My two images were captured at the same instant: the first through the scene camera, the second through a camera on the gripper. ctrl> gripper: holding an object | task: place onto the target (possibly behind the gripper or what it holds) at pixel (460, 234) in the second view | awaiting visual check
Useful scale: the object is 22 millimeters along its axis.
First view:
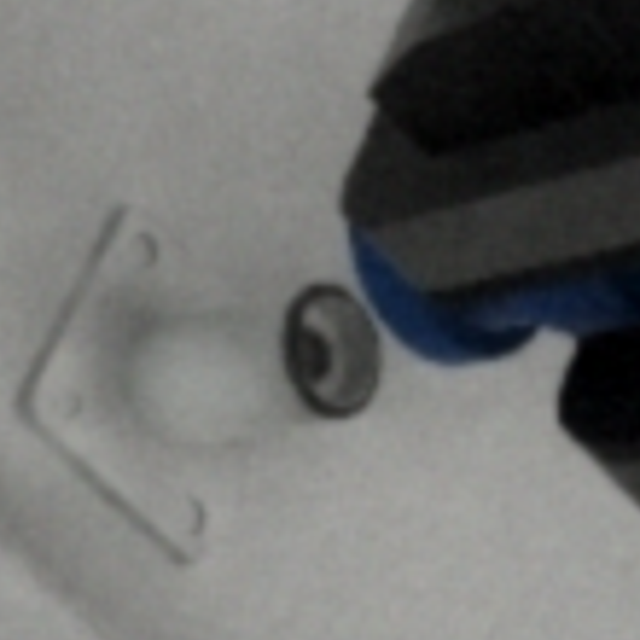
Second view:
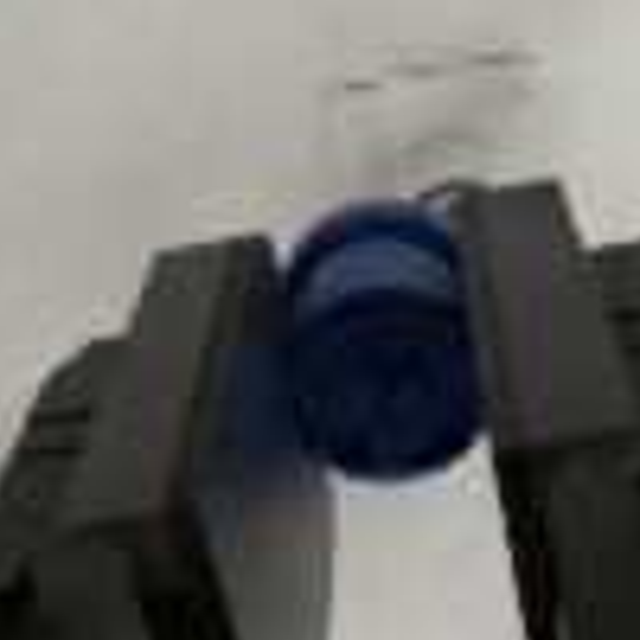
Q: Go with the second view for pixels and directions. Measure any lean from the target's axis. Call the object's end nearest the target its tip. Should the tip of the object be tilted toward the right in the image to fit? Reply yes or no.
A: no
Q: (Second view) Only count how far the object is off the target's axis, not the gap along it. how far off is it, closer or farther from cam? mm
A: closer, 1 mm
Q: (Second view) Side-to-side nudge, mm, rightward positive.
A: 6 mm
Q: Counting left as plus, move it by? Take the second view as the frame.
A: -6 mm
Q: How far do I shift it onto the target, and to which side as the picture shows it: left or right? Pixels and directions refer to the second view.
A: 6 mm to the right
